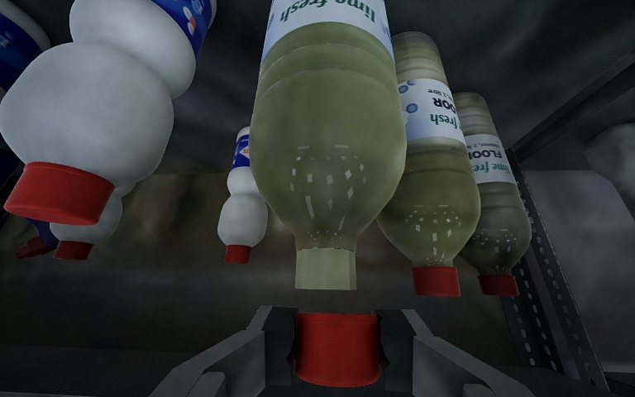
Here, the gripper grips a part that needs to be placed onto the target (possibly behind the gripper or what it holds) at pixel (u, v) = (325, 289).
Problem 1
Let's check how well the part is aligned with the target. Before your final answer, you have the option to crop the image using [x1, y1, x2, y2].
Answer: [270, 257, 410, 397]
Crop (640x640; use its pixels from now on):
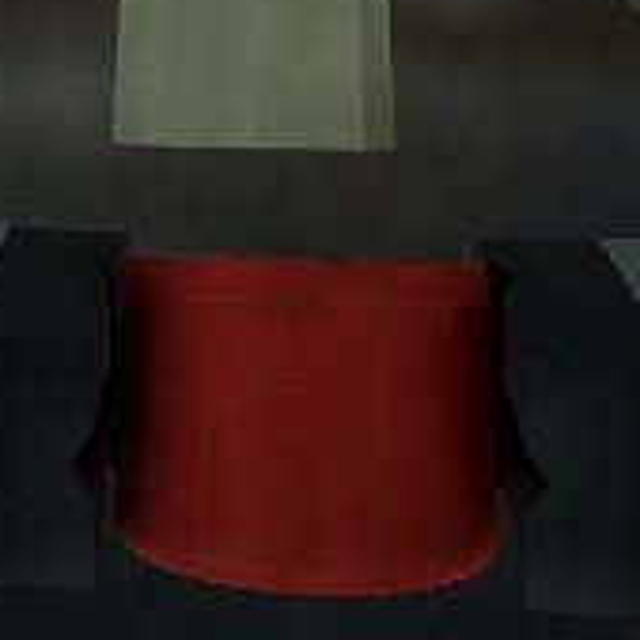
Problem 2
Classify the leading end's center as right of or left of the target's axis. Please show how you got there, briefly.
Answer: Leading end at (300, 258), target at (251, 146)
Gap along the axis ≈ 8.6 mm
Pushed straight on, it lands at (298, 148)
Its miss has a component of 47.5 px right
Scale that way ≈ 11.19 px/mm
Offset = 47.5 / 11.19 = 4.2 mm
Answer: Right
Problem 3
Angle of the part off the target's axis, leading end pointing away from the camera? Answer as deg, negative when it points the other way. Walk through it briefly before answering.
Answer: Leading end at (300, 258)
10 mm back along its center line: (302, 399)
If it were straight, that would be at (301, 397)
The difference has a component of 2.9 px toward the camera
At about 3.04 px/mm, that's 2.9 / 3.04 = 1.0 mm
Its tail end leans asin(1.0 / 10) = 6° that way, so its leading end points away from the camera
Answer: 6
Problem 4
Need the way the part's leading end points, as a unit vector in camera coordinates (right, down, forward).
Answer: [0.02, -0.88, 0.47]
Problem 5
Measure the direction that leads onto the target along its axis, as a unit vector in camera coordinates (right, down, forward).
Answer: [0.02, -0.92, 0.39]
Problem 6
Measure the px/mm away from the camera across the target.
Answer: 0.3
